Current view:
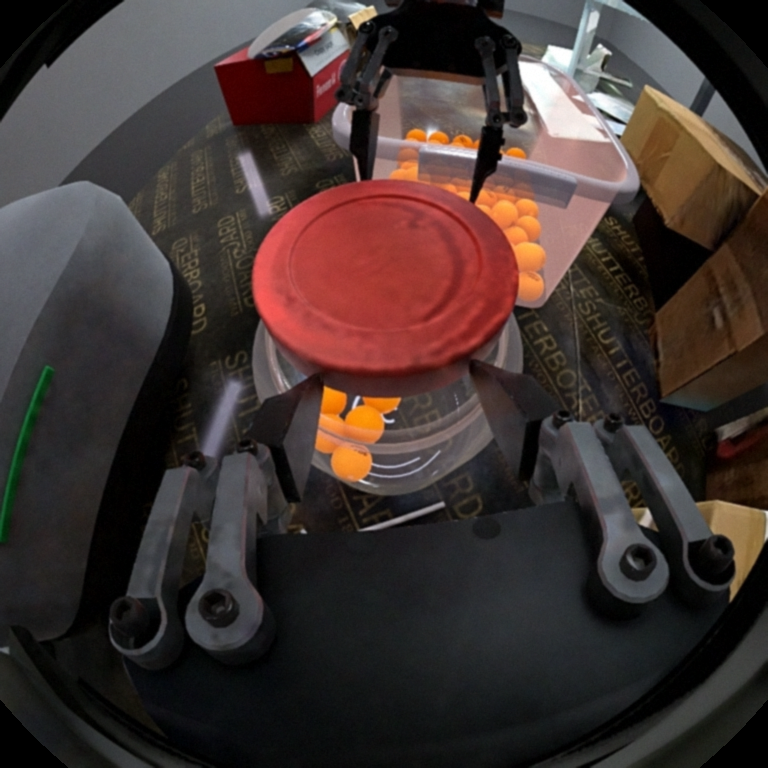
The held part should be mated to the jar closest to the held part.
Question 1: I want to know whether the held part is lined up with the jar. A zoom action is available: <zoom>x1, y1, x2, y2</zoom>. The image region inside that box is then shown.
<zoom>150, 130, 590, 570</zoom>
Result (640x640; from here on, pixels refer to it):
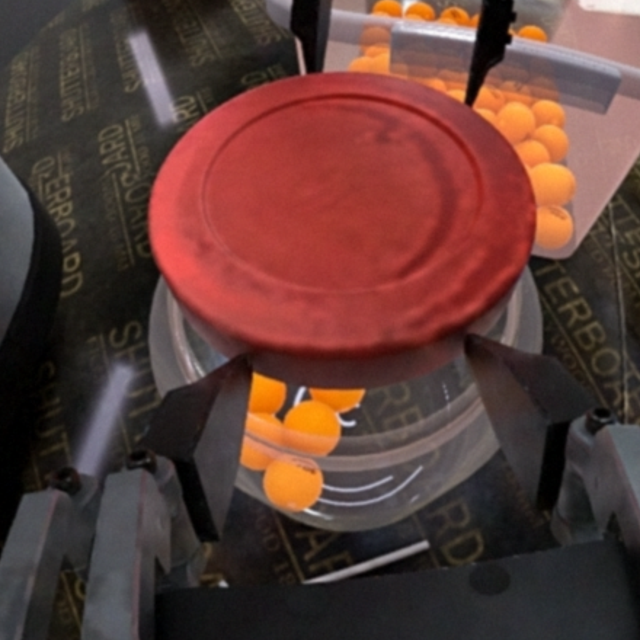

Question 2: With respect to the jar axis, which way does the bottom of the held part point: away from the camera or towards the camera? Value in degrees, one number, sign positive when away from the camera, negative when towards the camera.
-3

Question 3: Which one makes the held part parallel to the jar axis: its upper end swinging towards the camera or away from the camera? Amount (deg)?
3° towards

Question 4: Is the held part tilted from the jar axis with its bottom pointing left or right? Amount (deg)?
0°

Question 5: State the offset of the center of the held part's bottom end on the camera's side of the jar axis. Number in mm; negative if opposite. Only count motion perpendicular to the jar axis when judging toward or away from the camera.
-8.4

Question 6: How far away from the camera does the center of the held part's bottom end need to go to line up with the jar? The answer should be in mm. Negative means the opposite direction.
-8.4
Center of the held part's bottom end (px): (342, 219)
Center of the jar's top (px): (343, 266)
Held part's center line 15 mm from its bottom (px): (341, 190)
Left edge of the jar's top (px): (167, 276)
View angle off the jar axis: 33°
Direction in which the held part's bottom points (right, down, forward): [0.02, 0.40, 0.92]
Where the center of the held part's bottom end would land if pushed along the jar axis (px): (343, 247)
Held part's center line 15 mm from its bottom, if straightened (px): (341, 192)
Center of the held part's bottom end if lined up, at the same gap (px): (342, 238)
